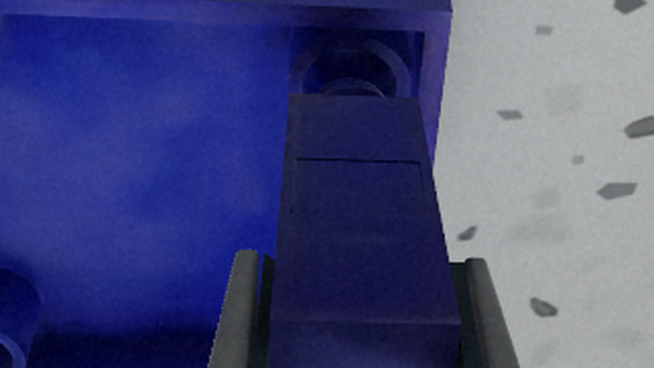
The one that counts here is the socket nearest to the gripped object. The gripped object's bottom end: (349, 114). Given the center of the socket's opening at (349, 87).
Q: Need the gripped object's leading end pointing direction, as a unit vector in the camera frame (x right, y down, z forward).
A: [-0.05, -0.38, 0.92]
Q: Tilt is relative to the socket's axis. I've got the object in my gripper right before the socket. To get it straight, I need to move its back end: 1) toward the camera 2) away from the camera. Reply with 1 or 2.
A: 2
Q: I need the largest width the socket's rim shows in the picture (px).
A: 95 px
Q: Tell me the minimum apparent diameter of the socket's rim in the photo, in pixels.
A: 75 px
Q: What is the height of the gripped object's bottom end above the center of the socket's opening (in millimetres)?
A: 14.4 mm
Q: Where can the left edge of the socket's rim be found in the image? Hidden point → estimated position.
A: (301, 87)
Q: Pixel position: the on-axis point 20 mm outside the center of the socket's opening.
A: (349, 135)
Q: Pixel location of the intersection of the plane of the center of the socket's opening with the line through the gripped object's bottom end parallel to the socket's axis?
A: (349, 80)
